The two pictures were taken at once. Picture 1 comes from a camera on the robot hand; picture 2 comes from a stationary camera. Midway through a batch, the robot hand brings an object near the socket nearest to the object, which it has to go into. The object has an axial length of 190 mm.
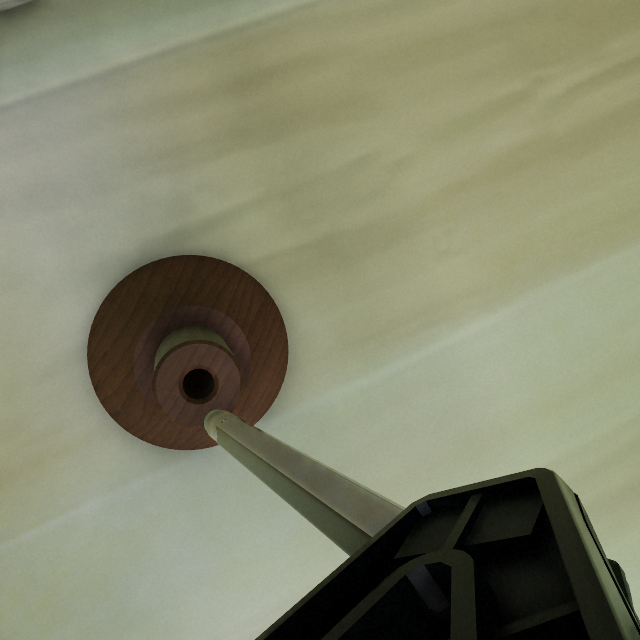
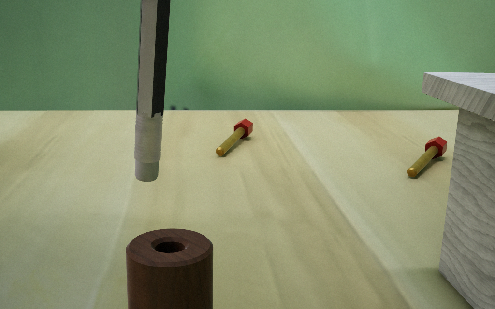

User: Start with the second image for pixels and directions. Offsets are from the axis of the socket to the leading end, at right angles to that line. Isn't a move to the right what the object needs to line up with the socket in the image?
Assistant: Yes
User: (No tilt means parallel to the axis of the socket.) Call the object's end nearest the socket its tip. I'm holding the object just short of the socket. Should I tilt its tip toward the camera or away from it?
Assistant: Toward the camera.
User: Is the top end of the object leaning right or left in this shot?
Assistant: Right.
